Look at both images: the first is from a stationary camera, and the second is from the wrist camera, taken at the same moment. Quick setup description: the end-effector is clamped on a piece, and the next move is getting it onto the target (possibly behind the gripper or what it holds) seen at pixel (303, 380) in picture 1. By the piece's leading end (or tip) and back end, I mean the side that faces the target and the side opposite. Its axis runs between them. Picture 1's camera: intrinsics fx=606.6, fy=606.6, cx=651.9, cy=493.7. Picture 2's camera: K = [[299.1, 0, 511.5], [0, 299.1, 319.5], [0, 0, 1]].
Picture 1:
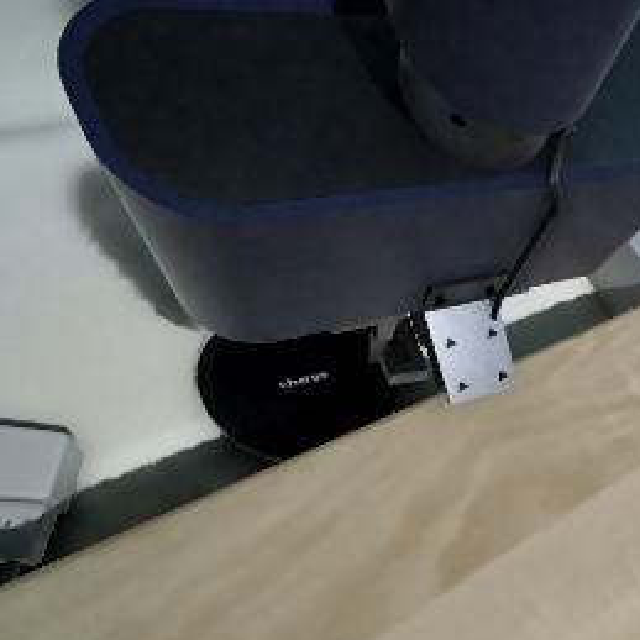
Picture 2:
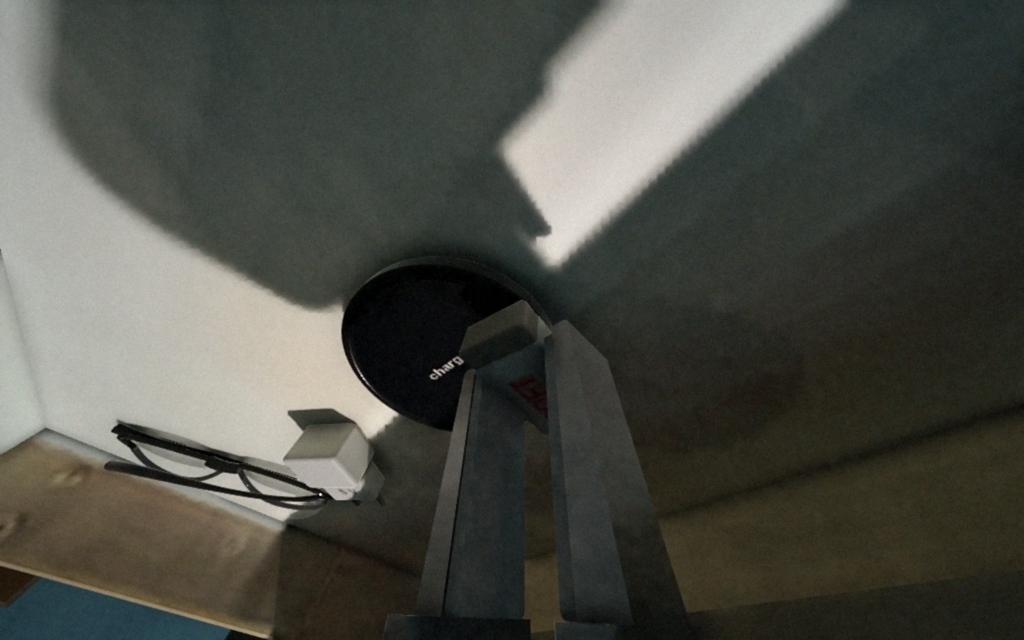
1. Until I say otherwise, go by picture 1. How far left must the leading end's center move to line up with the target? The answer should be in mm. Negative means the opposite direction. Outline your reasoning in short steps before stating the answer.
Leading end at (393, 348), target at (303, 380)
Gap along the axis ≈ 19.7 mm
Pushed straight on, it lands at (390, 367)
Its miss has a component of 85.2 px right
Scale that way ≈ 2.15 px/mm
Offset = 85.2 / 2.15 = 39.6 mm
Answer: 39.6

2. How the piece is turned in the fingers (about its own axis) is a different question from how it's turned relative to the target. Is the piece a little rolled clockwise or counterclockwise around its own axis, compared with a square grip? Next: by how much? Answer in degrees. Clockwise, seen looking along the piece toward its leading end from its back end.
clockwise, 3 deg

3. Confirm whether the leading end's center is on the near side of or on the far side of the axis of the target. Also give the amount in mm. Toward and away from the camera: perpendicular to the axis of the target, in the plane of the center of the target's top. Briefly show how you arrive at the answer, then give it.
Picture 1: leading end at (393, 348), target at (303, 380)
Picture 2: leading end at (534, 359), target at (448, 366)
Let g be the gap along the axis, d the offset away from picture 1's camera, and s the offset to the right in picture 1
s ≈ 39.7 mm
In picture 1 it looks 18.1 mm out along the axis: 0.47 g + 0.87 d - 0.1 s = 18.1
In picture 2 it looks -10.8 mm out along the axis: 0.72 g - 0.55 d - 0.43 s = -10.8
Solving: g = 19.9 mm, d = 14.6 mm
Answer: far side, 14.6 mm

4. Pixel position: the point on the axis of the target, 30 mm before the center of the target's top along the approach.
(302, 348)

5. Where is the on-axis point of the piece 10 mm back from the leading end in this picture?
(395, 338)

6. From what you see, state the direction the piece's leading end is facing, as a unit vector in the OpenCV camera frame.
[-0.45, 0.28, 0.85]

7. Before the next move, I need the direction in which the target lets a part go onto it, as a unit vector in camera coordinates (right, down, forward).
[-0.45, 0.33, 0.83]

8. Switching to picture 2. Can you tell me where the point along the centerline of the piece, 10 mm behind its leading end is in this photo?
(533, 385)

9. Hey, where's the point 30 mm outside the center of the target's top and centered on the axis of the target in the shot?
(422, 430)

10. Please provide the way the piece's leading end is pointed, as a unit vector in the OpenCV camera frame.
[0.10, -0.59, 0.80]

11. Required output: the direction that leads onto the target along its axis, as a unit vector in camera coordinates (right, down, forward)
[0.11, -0.55, 0.83]

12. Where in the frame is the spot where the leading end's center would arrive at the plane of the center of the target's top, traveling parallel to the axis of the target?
(537, 321)
